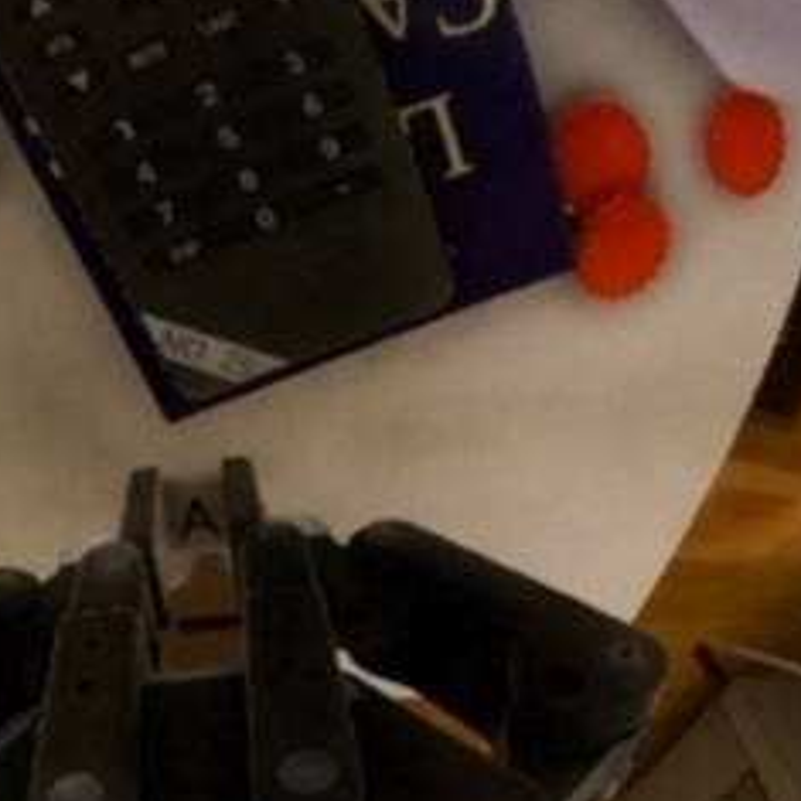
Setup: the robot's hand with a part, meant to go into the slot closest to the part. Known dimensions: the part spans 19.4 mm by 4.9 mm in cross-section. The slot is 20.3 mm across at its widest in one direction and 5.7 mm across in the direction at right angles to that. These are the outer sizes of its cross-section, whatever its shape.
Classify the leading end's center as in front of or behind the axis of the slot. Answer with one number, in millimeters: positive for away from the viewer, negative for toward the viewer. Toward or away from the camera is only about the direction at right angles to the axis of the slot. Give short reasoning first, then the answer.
Leading end at [202, 545], slot at [212, 623]
Gap along the axis ≈ 33.7 mm
Pushed straight in, it lands at [214, 634]
Its miss has a component of 11.4 px toward the viewer
Scale that way ≈ 2.59 px/mm
Offset = 11.4 / 2.59 = 4.4 mm
=> -4.4

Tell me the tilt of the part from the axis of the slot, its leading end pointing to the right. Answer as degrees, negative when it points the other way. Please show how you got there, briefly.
Leading end at [202, 545]
10 mm back along its center line: [197, 511]
If it were straight, that would be at [198, 514]
The difference has a component of 0.5 px to the left
At about 4.14 px/mm, that's 0.5 / 4.14 = 0.1 mm
Its tail end leans asin(0.1 / 10) = 1° that way, so its leading end points to the right
=> 1

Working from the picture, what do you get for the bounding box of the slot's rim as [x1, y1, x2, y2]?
[177, 612, 248, 633]

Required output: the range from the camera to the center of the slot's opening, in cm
20.0 cm

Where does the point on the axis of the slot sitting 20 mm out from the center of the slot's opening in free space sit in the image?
[205, 573]

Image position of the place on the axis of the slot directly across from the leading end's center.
[200, 534]
